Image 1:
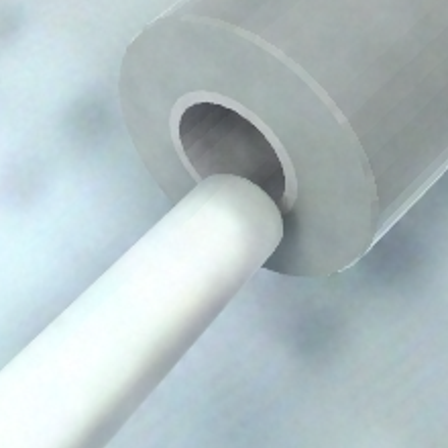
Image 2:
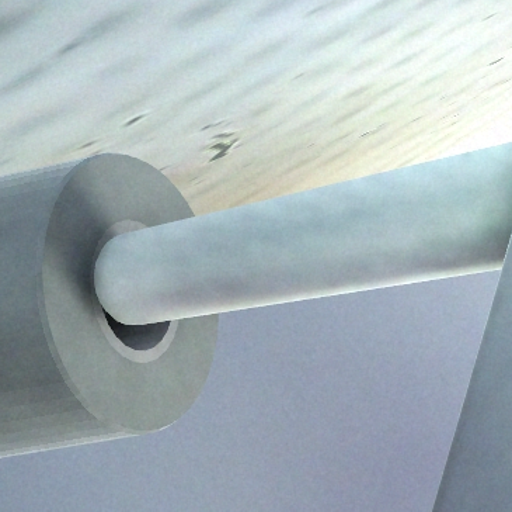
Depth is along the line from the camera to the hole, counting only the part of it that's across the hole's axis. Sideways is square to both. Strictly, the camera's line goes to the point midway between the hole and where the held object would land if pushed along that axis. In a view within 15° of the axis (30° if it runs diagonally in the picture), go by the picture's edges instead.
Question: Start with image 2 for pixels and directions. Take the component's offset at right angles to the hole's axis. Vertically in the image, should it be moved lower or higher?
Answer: Lower

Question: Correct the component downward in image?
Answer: Yes

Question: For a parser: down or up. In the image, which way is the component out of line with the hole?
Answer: up

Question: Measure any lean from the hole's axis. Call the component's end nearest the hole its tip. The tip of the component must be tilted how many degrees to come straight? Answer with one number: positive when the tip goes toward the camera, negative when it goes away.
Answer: +3°

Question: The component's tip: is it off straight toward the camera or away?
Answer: Away, by 3°.

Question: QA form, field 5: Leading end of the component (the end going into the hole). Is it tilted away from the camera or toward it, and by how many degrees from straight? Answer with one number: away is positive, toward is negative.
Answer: 3°

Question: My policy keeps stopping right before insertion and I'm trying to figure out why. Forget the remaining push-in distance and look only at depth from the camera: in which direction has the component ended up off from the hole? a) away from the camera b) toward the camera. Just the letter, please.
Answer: b

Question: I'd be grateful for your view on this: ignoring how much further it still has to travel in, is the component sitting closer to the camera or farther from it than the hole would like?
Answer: closer

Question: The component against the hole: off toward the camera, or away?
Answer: toward the camera
